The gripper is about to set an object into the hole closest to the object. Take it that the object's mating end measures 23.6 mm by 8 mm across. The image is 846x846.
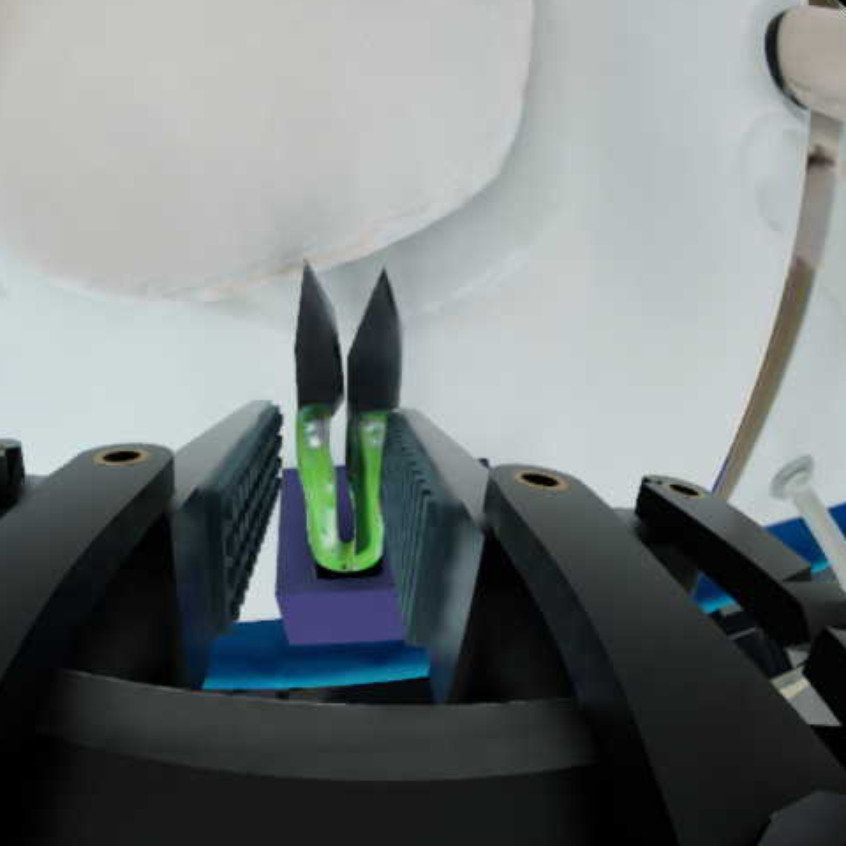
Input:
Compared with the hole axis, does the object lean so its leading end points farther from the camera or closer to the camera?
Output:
Farther
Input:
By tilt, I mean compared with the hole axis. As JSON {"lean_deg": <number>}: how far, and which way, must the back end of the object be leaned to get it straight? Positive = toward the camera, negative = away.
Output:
{"lean_deg": -4}
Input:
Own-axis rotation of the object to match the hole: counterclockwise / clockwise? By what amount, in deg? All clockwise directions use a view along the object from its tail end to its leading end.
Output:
Counterclockwise, 2°
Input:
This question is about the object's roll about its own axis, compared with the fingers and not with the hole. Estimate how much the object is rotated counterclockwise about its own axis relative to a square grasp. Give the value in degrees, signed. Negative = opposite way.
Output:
+2
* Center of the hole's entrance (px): (348, 568)
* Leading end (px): (348, 562)
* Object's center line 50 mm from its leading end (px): (344, 465)
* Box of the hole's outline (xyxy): [313, 556, 383, 579]
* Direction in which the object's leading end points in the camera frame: [0.05, 0.63, 0.78]
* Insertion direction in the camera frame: [0.05, 0.68, 0.73]
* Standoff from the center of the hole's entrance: 3.4 mm
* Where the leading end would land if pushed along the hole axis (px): (348, 568)
